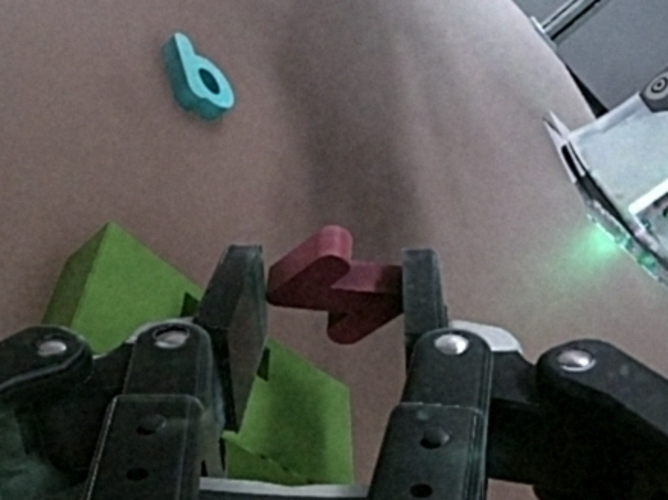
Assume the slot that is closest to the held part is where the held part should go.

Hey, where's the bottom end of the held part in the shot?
(304, 311)

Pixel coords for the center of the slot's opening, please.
(226, 337)

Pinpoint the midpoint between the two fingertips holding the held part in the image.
(339, 296)

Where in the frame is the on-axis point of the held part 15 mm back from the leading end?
(350, 279)

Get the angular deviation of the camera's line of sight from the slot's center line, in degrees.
54

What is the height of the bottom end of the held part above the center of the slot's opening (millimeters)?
24.8

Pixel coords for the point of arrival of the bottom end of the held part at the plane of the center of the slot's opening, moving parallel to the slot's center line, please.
(230, 362)

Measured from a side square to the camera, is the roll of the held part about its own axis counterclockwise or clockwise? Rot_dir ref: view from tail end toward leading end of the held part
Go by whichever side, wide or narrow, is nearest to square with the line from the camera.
Counterclockwise

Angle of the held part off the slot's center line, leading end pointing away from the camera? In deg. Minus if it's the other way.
9

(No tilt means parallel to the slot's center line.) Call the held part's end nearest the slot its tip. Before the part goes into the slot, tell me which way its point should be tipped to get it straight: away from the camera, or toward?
Toward

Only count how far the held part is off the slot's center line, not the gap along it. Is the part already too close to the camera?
Yes

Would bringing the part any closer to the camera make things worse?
Yes

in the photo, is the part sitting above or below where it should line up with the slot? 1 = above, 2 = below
2

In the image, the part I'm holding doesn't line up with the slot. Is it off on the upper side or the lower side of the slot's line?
lower

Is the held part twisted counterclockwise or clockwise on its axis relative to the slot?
Counterclockwise
